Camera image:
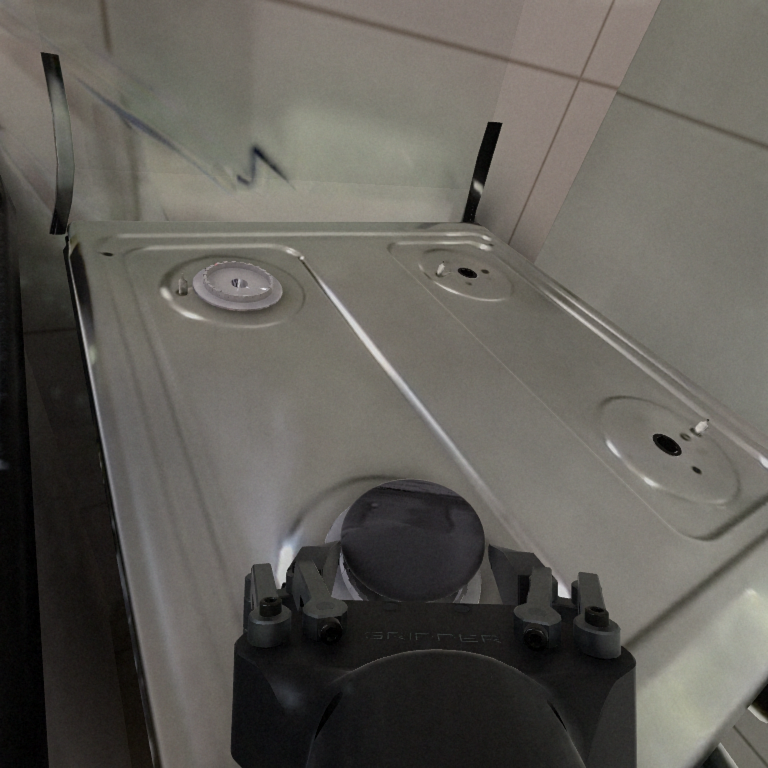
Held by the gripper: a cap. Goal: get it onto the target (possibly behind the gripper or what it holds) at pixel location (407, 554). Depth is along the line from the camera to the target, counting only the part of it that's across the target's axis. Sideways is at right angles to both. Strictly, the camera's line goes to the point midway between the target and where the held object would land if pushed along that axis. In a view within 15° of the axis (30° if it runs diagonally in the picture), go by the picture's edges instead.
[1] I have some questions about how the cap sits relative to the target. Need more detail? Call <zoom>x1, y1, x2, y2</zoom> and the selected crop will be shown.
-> <zoom>270, 460, 550, 740</zoom>
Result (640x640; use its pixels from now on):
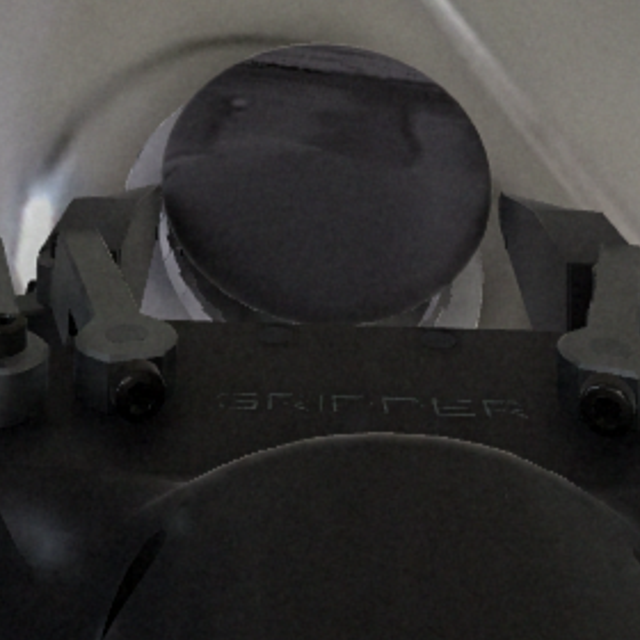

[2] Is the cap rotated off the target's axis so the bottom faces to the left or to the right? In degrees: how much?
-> 16° right

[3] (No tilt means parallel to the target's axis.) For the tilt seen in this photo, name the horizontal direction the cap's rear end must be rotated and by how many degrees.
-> Right, 16°

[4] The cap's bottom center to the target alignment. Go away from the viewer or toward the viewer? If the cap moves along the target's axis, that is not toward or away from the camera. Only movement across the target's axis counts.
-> Toward

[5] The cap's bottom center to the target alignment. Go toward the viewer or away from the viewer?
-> Toward

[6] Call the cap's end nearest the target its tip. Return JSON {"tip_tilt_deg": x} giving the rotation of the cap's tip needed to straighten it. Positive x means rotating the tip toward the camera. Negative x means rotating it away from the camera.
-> {"tip_tilt_deg": -2}

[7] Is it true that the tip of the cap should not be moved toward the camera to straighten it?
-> Yes

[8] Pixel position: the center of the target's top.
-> (314, 215)

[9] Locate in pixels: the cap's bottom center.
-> (325, 174)

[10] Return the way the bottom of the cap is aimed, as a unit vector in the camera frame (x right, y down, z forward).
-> [0.01, 0.85, 0.52]

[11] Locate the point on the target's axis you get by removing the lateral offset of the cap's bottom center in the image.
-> (328, 189)

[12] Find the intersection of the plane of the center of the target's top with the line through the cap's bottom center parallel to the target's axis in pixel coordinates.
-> (312, 200)
